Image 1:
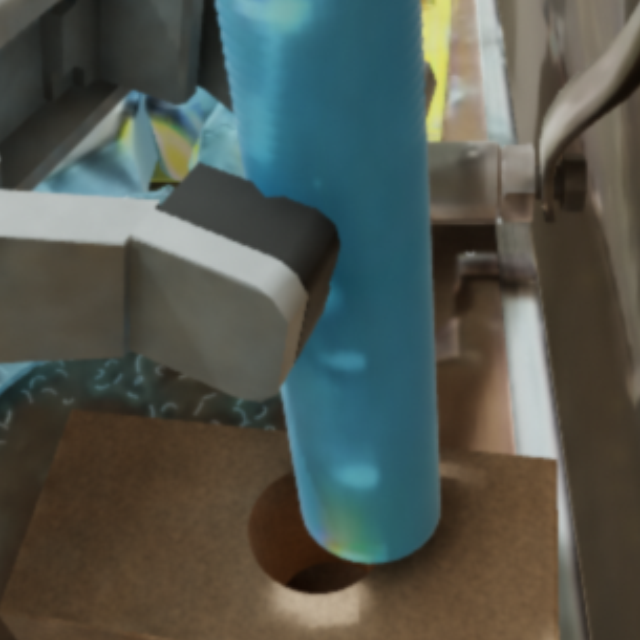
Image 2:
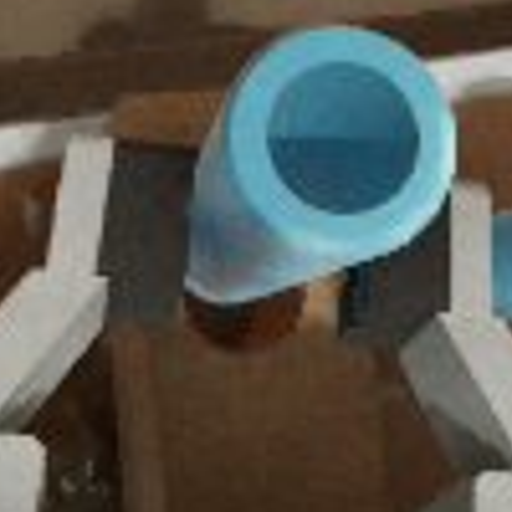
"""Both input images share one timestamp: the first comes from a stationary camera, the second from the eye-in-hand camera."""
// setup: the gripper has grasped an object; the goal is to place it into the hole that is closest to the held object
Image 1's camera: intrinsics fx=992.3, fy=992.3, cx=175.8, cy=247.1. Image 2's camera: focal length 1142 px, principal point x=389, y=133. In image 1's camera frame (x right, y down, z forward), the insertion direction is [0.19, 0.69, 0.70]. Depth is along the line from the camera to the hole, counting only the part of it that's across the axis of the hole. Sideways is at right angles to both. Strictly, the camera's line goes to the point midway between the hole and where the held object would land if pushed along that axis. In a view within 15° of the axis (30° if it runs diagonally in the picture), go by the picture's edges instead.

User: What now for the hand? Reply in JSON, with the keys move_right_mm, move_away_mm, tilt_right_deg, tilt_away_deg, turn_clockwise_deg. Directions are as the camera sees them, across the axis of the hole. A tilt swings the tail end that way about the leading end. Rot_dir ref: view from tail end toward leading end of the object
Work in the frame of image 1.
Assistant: {"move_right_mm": -8.5, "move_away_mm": -0.6, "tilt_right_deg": 0, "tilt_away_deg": -8, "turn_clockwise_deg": 0}
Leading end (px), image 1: x=370, y=506
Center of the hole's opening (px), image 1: x=316, y=527
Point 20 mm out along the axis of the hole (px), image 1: x=303, y=458
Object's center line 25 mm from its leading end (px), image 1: x=358, y=391
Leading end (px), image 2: x=229, y=240
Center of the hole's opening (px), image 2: x=245, y=290
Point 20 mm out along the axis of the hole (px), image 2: x=277, y=277
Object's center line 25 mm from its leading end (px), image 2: x=246, y=225
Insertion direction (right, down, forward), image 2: [-0.36, 0.22, 0.91]
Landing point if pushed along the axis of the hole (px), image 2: x=224, y=243
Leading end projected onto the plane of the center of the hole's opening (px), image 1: x=371, y=518

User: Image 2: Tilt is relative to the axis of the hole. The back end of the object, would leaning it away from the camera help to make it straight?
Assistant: Yes

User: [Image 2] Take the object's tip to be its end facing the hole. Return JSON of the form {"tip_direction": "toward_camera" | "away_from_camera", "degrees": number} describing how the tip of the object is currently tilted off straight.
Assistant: {"tip_direction": "away_from_camera", "degrees": 8}
